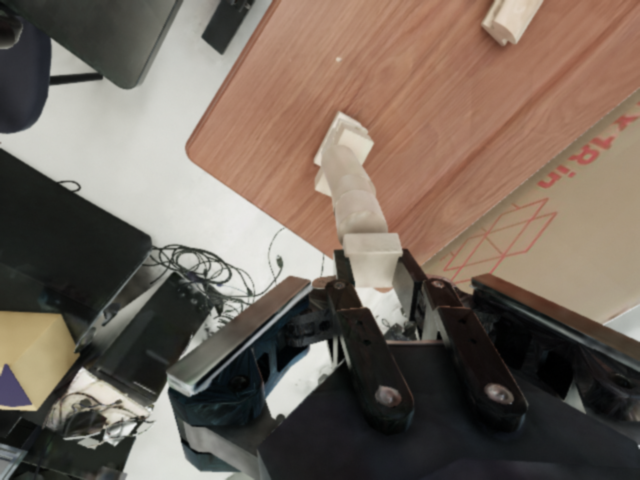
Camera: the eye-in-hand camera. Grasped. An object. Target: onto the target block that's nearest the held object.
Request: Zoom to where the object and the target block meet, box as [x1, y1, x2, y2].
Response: [280, 170, 420, 310]
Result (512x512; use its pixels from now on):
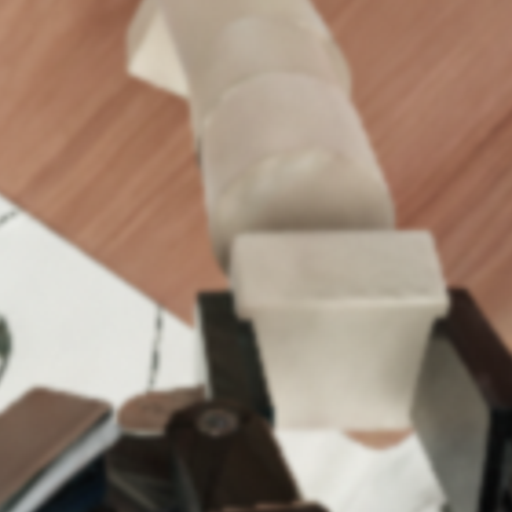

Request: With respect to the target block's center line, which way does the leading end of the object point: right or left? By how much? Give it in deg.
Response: Right, 5°

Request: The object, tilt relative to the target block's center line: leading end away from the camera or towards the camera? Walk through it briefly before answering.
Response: Leading end at [320, 297]
10 mm back along its center line: [328, 347]
If it were straight, that would be at [330, 334]
The difference has a component of 12.6 px away from the camera
At about 5.43 px/mm, that's 12.6 / 5.43 = 2.3 mm
Its rear end leans asin(2.3 / 10) = 13° that way, so its leading end points towards the camera
=> Towards

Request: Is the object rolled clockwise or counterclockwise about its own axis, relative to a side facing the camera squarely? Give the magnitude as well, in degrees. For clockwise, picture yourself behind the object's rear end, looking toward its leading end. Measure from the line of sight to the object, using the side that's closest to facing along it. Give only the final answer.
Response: Clockwise, 12°

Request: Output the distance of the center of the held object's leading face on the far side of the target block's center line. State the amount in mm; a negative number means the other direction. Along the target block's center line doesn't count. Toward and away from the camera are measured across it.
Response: 9.4

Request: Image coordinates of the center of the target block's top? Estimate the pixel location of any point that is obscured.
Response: [303, 232]

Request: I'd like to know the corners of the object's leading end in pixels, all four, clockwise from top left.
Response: [230, 229], [431, 227], [400, 357], [222, 360]

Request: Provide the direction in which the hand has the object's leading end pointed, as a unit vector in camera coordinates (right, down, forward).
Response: [-0.01, -0.71, 0.70]

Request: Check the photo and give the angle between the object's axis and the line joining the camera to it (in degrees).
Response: 48°

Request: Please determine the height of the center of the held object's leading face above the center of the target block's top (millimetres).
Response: 4.6 mm

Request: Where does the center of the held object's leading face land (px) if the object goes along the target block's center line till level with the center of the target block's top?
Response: [316, 281]
